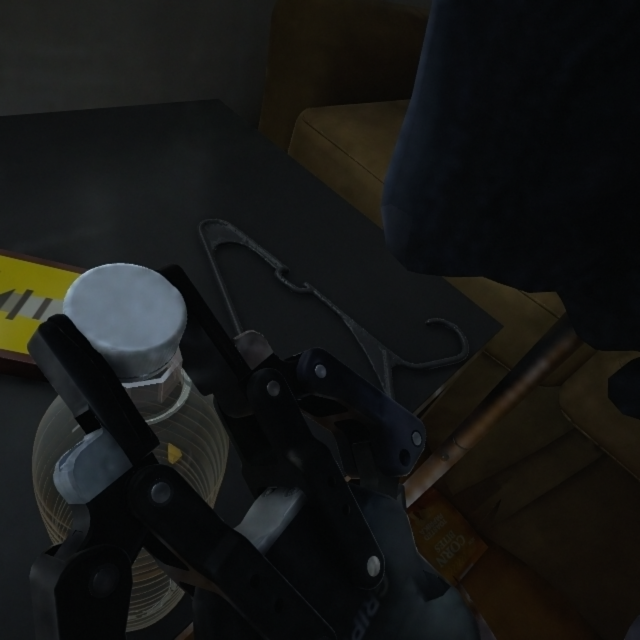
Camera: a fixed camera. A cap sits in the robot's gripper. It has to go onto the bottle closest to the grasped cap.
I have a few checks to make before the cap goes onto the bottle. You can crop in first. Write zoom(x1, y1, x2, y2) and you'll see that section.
zoom(0, 230, 230, 460)
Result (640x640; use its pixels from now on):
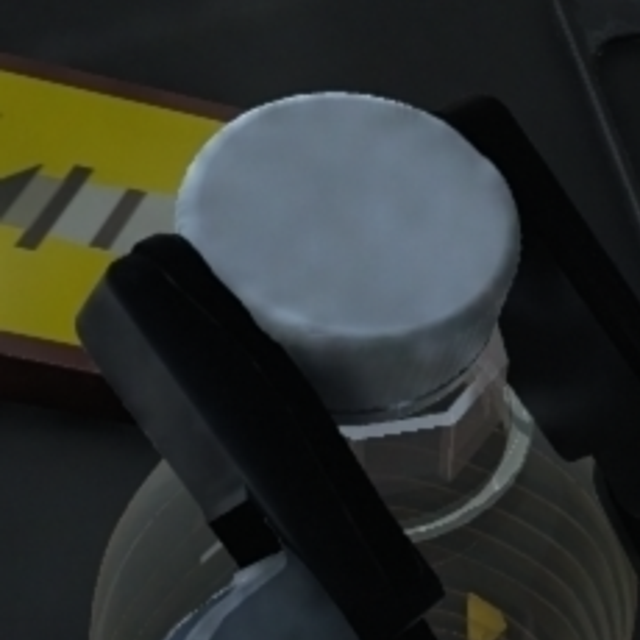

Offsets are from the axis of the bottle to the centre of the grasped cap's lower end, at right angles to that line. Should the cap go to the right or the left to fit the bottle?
It should go to the right.

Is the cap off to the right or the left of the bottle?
It's off to the left.

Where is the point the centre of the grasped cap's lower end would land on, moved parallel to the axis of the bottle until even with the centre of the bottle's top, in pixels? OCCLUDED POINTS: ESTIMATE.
(342,323)

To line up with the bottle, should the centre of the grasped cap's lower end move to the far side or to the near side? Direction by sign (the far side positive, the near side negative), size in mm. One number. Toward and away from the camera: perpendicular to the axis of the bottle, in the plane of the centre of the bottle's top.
-2.5

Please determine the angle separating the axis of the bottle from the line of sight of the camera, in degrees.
38°

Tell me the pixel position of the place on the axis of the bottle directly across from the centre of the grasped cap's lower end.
(387,313)

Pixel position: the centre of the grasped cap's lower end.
(342,293)

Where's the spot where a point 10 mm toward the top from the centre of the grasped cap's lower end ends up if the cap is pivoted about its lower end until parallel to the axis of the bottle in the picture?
(341,222)

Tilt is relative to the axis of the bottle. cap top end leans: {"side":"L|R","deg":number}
{"side":"R","deg":7}

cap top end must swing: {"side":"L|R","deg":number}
{"side":"L","deg":7}

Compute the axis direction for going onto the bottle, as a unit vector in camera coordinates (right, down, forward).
[-0.29, 0.67, 0.69]

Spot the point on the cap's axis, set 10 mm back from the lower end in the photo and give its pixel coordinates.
(355,235)

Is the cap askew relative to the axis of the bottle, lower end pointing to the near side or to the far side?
far side

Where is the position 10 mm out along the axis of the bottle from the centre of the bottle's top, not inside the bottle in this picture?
(388,275)

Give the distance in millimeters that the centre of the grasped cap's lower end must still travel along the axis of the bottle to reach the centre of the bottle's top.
4.5 mm
